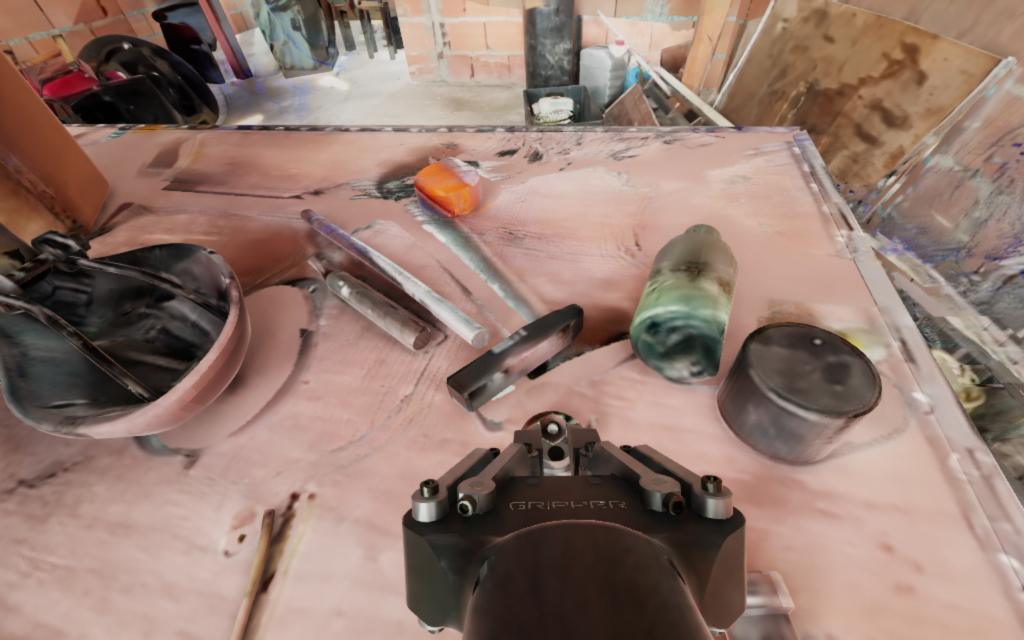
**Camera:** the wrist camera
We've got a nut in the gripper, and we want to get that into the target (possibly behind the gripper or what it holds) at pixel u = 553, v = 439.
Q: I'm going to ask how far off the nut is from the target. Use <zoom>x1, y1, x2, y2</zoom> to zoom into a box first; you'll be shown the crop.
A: <zoom>490, 370, 600, 480</zoom>
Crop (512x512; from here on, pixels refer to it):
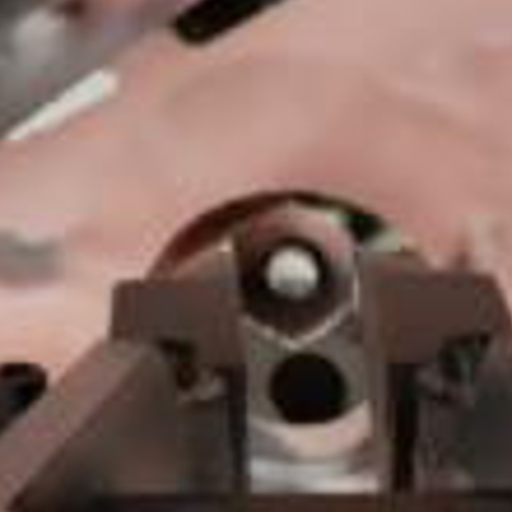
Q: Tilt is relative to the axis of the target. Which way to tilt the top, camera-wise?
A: Away from the camera.
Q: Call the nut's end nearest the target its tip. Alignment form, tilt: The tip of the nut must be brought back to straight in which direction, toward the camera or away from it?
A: The tip must be brought back 23° toward the camera.
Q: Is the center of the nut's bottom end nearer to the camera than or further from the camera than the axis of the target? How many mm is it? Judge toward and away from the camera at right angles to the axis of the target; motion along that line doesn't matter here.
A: further, 3.6 mm
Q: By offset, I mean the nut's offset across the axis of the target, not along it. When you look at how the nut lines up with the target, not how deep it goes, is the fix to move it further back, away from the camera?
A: No
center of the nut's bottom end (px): (291, 280)
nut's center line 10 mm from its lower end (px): (293, 271)
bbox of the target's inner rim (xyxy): [188, 228, 401, 424]
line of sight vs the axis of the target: 28 degrees
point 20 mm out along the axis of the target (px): (297, 236)
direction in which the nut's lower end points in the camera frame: [0.07, 0.35, 0.93]
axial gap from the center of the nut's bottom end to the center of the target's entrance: 3.6 mm
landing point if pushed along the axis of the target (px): (290, 294)
